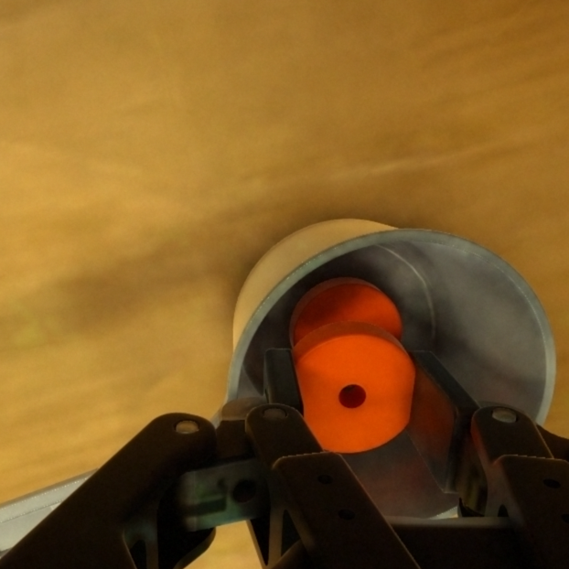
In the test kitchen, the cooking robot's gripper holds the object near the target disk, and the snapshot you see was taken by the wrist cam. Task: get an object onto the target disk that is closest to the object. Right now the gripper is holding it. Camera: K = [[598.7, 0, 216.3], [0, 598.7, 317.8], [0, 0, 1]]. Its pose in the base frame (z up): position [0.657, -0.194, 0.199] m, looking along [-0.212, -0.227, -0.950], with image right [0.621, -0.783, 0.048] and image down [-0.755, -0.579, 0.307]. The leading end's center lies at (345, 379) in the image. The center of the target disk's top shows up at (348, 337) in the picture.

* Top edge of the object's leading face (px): (350, 319)
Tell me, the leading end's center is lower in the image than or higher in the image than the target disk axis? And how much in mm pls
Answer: Lower, 1.7 mm
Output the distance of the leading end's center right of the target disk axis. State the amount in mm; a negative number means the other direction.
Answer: -8.7
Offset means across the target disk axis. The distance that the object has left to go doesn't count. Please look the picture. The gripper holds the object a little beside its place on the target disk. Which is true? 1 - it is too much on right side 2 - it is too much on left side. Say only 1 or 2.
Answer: 2
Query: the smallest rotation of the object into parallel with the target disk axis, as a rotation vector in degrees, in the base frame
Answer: [1, 6, 0]
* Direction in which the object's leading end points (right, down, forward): [0.02, -0.37, 0.93]
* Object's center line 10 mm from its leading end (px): (351, 396)
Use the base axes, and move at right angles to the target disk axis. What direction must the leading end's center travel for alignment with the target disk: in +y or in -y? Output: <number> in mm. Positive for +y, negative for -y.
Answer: -5.8
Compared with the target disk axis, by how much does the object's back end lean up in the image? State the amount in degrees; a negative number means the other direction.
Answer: -4
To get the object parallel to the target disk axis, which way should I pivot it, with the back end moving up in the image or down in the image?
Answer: Up
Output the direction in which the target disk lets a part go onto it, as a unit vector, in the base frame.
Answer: [0.00, 0.00, -1.00]
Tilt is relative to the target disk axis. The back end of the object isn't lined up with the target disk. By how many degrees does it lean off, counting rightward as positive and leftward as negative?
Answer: -4°
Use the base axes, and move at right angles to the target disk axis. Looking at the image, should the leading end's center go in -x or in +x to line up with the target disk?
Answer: +x
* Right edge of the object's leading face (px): (410, 380)
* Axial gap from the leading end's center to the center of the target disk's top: 30.4 mm
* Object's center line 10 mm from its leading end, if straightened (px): (354, 394)
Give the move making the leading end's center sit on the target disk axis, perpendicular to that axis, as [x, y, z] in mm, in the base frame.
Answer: [6.8, -5.8, 0.0]
